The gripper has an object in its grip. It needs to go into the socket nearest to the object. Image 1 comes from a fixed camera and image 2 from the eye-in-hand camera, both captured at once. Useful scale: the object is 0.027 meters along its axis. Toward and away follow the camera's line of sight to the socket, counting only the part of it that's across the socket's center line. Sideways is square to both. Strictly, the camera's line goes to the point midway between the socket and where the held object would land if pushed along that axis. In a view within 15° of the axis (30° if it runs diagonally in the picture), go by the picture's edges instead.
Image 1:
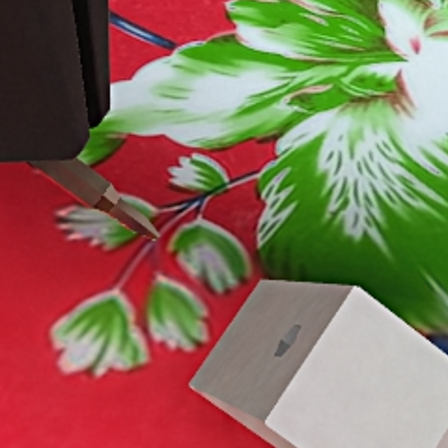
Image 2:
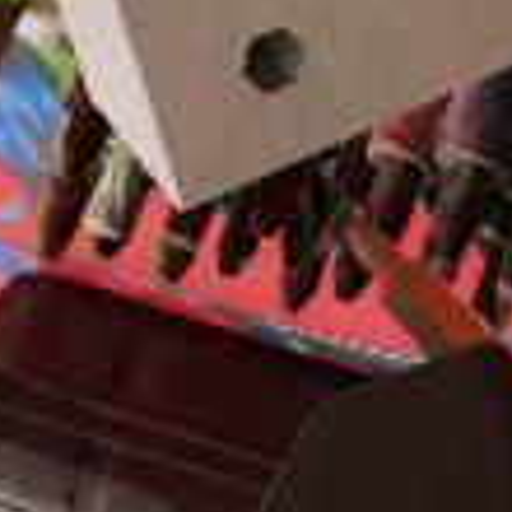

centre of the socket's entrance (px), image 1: (287, 340)
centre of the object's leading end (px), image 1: (157, 238)
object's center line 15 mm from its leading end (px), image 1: (60, 167)
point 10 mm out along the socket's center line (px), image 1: (230, 298)
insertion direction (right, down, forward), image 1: [0.76, 0.60, 0.25]
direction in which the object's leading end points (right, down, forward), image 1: [0.76, 0.59, 0.26]
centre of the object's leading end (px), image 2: (352, 226)
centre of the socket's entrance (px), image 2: (274, 61)
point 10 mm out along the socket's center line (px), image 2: (327, 115)
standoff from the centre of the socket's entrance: 24 mm
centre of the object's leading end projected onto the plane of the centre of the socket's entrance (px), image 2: (222, 84)
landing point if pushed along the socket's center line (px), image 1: (299, 342)
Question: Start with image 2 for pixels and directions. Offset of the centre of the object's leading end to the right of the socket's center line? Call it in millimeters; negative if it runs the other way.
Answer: -4
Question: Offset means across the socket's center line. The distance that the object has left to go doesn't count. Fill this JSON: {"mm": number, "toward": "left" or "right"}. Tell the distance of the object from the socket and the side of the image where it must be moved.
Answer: {"mm": 4, "toward": "right"}
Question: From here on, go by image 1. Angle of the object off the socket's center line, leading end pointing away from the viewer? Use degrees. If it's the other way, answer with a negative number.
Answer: 0
